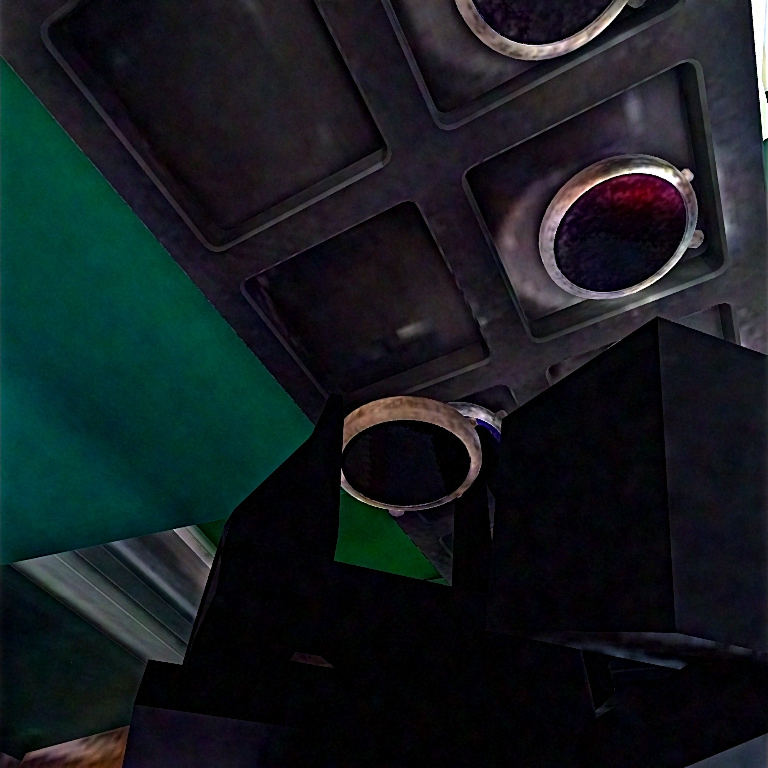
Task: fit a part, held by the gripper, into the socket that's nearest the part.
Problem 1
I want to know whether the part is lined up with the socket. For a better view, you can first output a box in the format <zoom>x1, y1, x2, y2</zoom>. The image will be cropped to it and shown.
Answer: <zoom>160, 50, 600, 490</zoom>
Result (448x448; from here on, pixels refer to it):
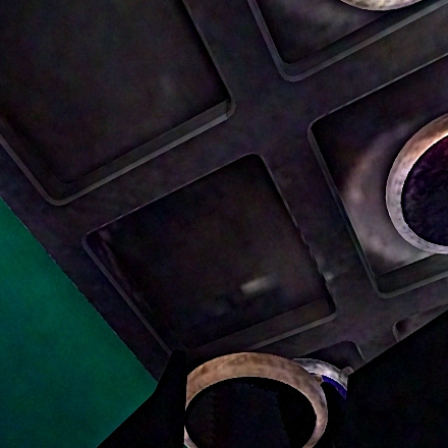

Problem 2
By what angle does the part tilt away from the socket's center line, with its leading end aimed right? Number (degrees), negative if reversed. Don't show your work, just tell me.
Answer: +1

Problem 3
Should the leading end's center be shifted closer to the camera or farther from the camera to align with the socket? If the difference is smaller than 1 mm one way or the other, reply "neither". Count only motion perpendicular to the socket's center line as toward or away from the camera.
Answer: Closer

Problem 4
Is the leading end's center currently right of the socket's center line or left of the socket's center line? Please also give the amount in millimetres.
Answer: Right, 11 mm

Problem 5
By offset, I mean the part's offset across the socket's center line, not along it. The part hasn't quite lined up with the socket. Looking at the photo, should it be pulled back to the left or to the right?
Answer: It should be pulled back to the left.
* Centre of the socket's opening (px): [216, 278]
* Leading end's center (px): [249, 404]
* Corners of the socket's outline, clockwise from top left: [77, 238], [258, 148], [342, 315], [185, 374]
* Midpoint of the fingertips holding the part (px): [247, 379]
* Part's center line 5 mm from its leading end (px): [249, 416]
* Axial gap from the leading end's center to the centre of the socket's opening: 35 mm
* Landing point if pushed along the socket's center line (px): [247, 329]
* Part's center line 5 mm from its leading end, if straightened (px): [249, 416]
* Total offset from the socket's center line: 24 mm
